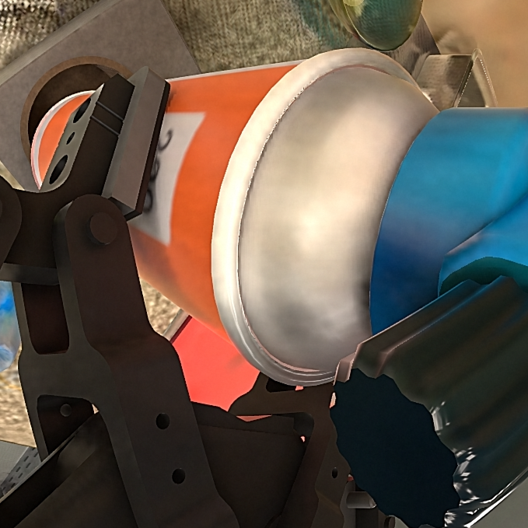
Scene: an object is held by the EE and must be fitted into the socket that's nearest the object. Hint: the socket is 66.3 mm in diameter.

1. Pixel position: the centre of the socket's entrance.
(89, 126)

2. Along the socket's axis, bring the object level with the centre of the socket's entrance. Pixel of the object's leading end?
(85, 148)

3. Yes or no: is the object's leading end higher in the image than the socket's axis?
No

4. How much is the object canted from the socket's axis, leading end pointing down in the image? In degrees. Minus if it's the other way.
+10

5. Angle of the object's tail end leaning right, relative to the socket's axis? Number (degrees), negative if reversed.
+1

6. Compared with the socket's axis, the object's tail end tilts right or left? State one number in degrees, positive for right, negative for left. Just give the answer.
+1

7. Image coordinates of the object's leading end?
(94, 156)

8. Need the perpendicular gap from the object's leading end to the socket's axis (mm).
12.2 mm
